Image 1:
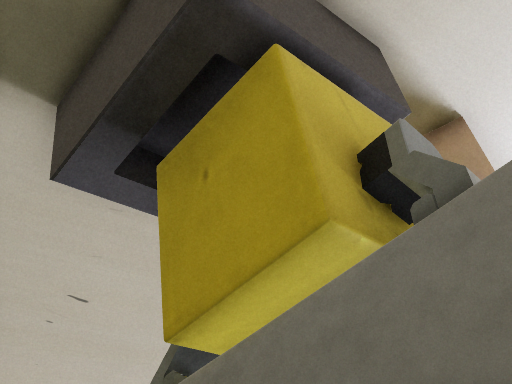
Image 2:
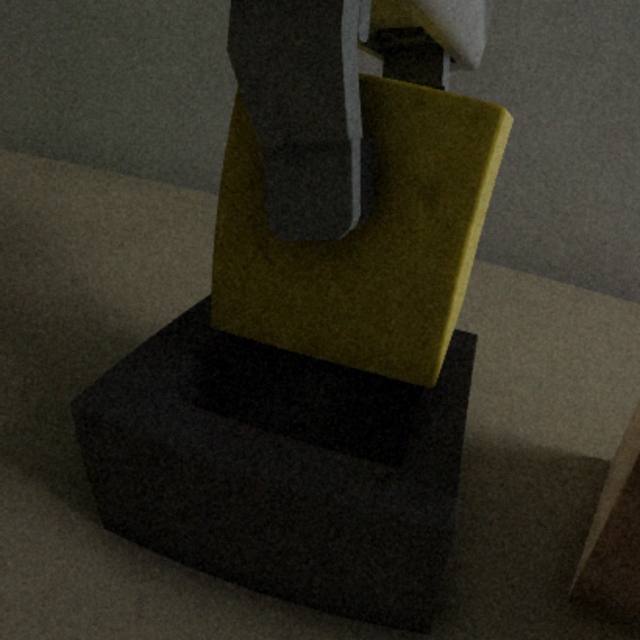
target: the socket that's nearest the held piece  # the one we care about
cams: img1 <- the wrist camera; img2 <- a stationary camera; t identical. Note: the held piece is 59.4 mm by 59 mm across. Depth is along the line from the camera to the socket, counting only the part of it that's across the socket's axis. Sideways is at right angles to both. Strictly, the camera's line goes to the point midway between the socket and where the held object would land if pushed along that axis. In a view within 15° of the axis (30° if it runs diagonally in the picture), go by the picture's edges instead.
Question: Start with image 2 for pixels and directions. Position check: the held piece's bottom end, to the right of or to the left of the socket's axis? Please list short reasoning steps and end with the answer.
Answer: Leading end at [351, 314], socket at [311, 366]
Gap along the axis ≈ 9.5 mm
Pushed straight in, it lands at [346, 344]
Its miss has a component of 32.6 px to the right
Scale that way ≈ 3.49 px/mm
Offset = 32.6 / 3.49 = 9.3 mm
Answer: right
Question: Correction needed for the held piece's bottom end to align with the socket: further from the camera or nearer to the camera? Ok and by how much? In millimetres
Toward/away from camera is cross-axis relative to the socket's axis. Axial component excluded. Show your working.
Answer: Image 2: leading end at [351, 314], socket at [311, 366]
Image 1: leading end at [279, 147], socket at [233, 152]
Let g be the gap along the axis, d the offset away from image 2's camera, and s the offset to the right in image 2
s ≈ 9.3 mm
In image 2 it looks 15.6 mm out along the axis: 0.86 g + 0.51 d - 0.02 s = 15.6
In image 1 it looks 1.3 mm out along the axis: 0.72 g - 0.59 d + 0.35 s = 1.3
Solving: g = 9.5 mm, d = 14.9 mm
Answer: 14.9 mm nearer
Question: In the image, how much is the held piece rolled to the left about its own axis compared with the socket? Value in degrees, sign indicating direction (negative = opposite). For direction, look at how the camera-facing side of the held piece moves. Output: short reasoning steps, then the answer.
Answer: Across its leading end, its midline runs from [261, 290] to [450, 339]
Matched to the socket, that would run from [260, 291] to [451, 338]
So it's rolled about 1° to the left
Answer: 1
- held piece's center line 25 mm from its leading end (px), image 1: [294, 204]
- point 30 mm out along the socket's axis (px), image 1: [245, 218]
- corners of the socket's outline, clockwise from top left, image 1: [216, 52], [351, 132], [245, 223], [112, 173]
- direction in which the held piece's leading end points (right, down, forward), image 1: [-0.15, -0.75, 0.65]
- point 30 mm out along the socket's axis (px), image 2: [325, 256]
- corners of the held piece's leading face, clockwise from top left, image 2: [209, 328], [300, 263], [462, 305], [434, 390]
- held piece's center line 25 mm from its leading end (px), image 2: [365, 228]
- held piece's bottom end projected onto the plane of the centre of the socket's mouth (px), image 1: [274, 128]
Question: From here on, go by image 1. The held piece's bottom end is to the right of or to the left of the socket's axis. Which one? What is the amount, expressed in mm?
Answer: 16.1 mm right
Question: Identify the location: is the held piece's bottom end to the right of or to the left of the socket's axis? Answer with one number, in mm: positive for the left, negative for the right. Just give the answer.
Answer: -16.1
